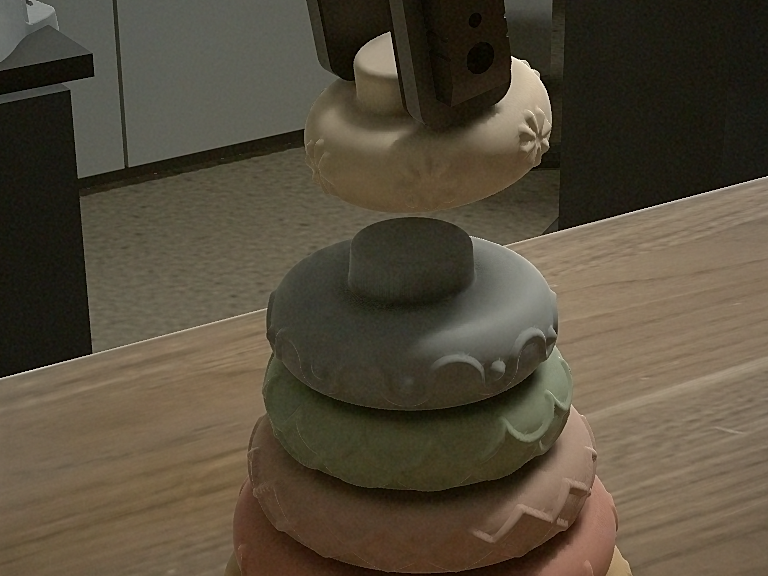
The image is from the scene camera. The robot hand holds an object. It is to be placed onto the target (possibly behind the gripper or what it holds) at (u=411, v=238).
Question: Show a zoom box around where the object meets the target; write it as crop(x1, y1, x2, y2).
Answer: crop(320, 0, 680, 360)
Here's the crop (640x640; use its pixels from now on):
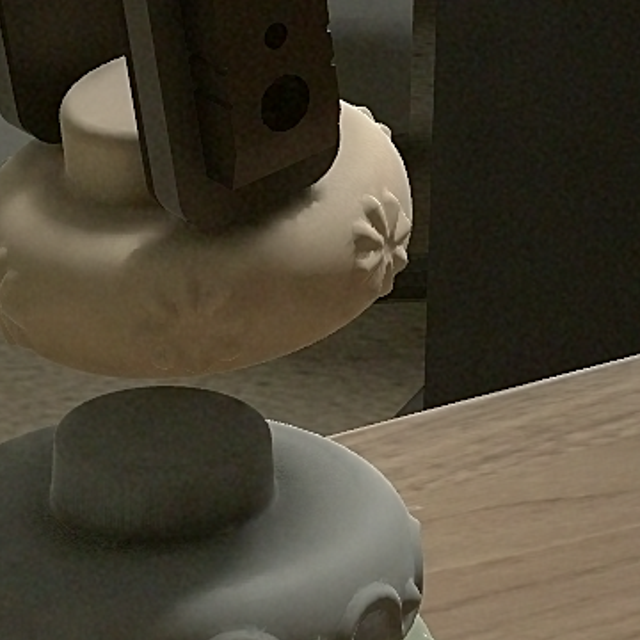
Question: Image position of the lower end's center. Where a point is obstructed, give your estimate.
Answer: (202, 288)
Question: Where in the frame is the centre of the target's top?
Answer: (163, 423)
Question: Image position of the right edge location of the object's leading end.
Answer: (397, 261)
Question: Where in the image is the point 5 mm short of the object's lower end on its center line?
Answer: (195, 251)
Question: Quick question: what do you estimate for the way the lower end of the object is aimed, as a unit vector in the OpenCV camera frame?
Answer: [0.16, 0.84, 0.52]
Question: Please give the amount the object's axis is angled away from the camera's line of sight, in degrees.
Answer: 62.4
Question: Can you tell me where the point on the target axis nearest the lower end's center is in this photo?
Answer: (162, 328)
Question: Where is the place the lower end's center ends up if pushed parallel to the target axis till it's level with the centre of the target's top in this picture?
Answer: (201, 382)
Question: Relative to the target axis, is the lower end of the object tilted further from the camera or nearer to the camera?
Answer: Further
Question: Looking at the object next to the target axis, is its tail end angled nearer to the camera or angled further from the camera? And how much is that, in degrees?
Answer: 6.3° nearer
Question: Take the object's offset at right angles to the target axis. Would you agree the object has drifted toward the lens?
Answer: No
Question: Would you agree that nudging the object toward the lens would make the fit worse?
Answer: No
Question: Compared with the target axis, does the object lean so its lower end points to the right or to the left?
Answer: Right
